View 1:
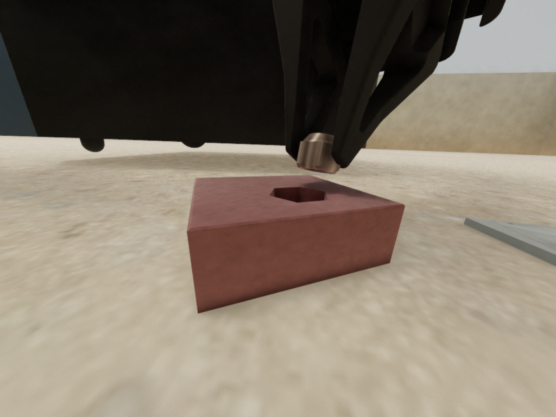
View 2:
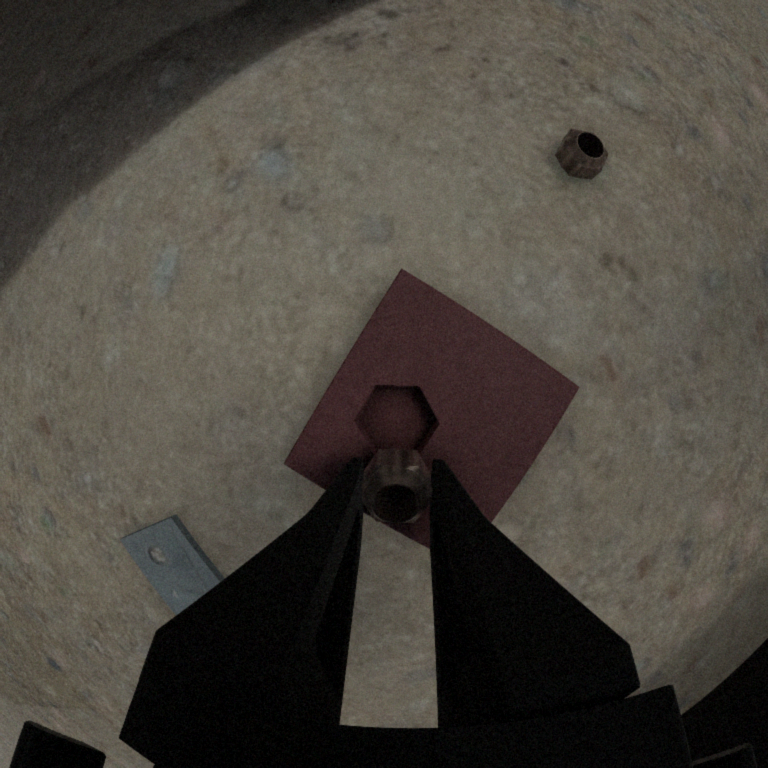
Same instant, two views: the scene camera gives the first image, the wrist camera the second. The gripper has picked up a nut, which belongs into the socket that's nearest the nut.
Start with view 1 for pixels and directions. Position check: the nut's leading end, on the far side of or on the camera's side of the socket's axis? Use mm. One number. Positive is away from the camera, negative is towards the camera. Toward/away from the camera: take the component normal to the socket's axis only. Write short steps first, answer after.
Leading end at (316, 170), socket at (298, 193)
Gap along the axis ≈ 8.4 mm
Pushed straight in, it lands at (314, 188)
Its miss has a component of 6.5 px away from the camera
Scale that way ≈ 0.49 px/mm
Offset = 6.5 / 0.49 = 13.3 mm
So: +13.3
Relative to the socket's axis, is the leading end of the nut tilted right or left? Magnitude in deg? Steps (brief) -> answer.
Leading end at (316, 170)
10 mm back along its center line: (320, 149)
If it were straight, that would be at (318, 148)
The difference has a component of 2.4 px right
At about 2.21 px/mm, that's 2.4 / 2.21 = 1.1 mm
Its back end leans asin(1.1 / 10) = 6° that way, so its leading end points left
So: Left, 6°
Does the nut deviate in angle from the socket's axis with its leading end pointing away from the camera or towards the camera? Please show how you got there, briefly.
If it were straight, the nut would be seen about 83° from end-on
It's seen about 94° from end-on
Its back end leans 94 - 83 = 11° away from the camera, so its leading end points towards the camera
So: Towards
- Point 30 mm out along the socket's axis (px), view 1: (304, 116)
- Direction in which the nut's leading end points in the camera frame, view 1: [-0.17, 0.97, 0.17]
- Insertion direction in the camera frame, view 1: [-0.03, 0.95, 0.32]
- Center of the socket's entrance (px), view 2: (396, 422)
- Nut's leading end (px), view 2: (396, 475)
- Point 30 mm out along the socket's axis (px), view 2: (397, 444)
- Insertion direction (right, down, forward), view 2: [0.03, -0.09, 1.00]
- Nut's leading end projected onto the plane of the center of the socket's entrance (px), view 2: (396, 467)
